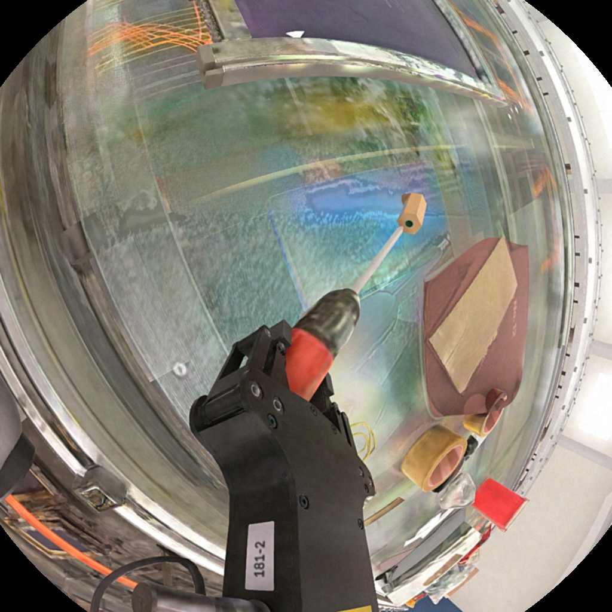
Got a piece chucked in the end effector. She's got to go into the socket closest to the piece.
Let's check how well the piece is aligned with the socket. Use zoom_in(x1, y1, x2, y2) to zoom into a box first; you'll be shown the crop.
zoom_in(370, 170, 470, 270)
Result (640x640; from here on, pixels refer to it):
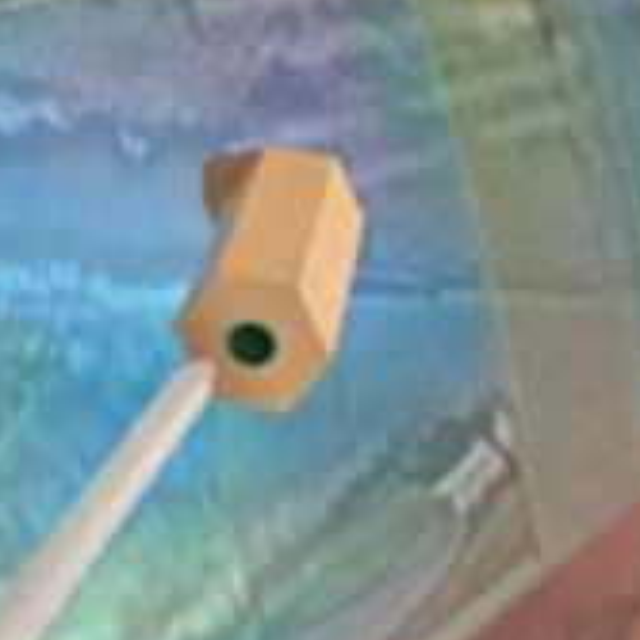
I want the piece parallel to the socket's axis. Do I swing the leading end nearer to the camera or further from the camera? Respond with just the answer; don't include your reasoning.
further
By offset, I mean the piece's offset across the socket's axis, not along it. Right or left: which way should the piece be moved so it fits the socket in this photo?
right
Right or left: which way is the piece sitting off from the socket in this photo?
left
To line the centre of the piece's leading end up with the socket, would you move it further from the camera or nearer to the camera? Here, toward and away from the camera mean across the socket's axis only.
nearer
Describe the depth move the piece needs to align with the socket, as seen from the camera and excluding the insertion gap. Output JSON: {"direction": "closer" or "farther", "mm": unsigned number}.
{"direction": "closer", "mm": 4.4}
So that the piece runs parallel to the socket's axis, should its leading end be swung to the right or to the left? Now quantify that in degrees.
9° left
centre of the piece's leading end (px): (207, 364)
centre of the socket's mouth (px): (251, 344)
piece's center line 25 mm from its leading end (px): (141, 456)
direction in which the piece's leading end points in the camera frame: [0.59, -0.68, 0.45]
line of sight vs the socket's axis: 27°
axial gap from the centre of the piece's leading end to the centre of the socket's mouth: 2.4 mm
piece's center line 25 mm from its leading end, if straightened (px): (174, 450)
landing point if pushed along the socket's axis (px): (210, 357)
